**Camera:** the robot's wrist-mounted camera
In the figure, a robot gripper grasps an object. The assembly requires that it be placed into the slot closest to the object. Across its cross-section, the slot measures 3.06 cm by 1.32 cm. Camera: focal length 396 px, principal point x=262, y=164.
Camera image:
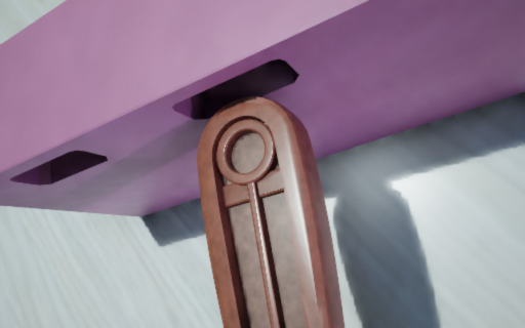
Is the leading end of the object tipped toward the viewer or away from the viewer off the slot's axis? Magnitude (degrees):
1° away
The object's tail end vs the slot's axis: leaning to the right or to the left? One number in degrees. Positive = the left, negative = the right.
1
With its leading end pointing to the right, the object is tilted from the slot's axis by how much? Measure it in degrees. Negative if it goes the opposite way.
1
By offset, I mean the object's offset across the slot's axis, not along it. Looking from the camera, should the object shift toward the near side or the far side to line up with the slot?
Near side
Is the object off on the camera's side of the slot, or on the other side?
the other side
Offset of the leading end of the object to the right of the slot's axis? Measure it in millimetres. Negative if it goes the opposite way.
1.5
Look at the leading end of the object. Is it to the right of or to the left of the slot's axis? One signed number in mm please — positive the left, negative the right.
-1.5
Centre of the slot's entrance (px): x=235, y=93
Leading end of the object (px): x=243, y=104
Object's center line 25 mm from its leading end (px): x=260, y=198
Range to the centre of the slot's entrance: 9.7 cm
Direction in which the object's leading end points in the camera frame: [-0.17, -0.94, 0.30]
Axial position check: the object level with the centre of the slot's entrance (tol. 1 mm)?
Yes
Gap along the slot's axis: 0.2 mm
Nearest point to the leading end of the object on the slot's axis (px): x=235, y=94
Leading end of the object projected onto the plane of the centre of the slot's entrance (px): x=243, y=103
